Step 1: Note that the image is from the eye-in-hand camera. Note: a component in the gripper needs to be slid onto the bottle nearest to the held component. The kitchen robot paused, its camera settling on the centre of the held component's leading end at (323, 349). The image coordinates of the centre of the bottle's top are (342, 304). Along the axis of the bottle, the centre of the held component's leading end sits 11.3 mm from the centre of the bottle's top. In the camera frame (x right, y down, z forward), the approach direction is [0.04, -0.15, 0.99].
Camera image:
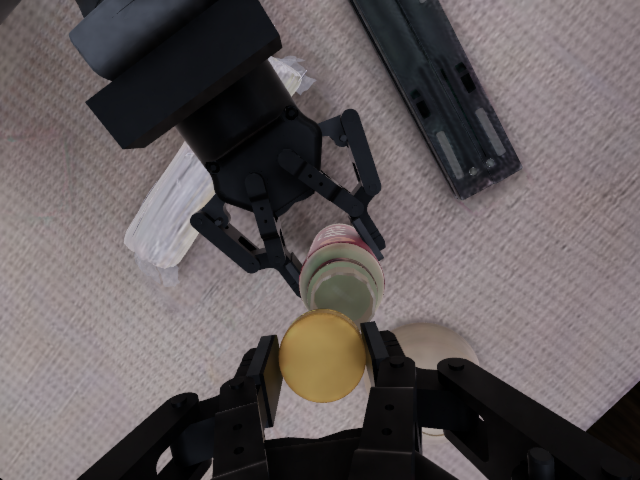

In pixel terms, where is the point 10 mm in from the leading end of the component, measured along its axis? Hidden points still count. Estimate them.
(322, 354)
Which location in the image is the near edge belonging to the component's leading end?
(323, 308)
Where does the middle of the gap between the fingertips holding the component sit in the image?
(321, 353)
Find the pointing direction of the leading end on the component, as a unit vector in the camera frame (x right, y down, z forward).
[0.04, 0.10, 0.99]
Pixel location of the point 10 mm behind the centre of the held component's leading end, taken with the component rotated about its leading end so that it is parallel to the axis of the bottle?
(322, 359)
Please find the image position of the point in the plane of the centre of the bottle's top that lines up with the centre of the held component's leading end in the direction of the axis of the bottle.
(323, 340)
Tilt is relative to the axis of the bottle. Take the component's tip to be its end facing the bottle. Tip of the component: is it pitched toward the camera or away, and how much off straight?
Away, 14°
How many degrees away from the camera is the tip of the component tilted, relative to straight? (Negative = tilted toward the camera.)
14°
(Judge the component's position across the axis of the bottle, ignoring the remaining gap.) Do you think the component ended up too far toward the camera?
No
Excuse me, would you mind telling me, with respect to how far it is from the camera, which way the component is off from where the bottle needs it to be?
Too far from the camera
